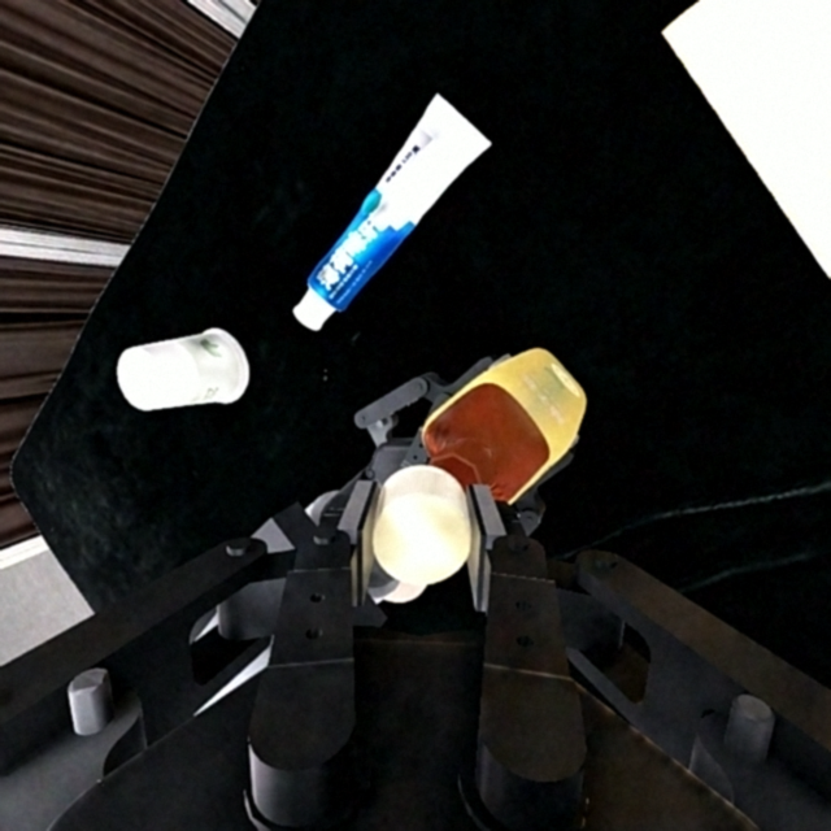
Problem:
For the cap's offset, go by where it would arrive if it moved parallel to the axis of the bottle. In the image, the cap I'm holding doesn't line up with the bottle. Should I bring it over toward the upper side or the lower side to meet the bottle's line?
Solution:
upper
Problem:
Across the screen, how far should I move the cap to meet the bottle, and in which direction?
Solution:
4 mm to the right
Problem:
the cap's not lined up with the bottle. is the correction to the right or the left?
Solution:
to the right
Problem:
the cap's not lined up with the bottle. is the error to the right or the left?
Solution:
to the left
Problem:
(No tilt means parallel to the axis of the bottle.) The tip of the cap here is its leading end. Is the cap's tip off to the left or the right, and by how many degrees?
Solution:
The left, 21°
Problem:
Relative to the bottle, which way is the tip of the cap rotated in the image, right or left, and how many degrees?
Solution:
Left, 21 degrees
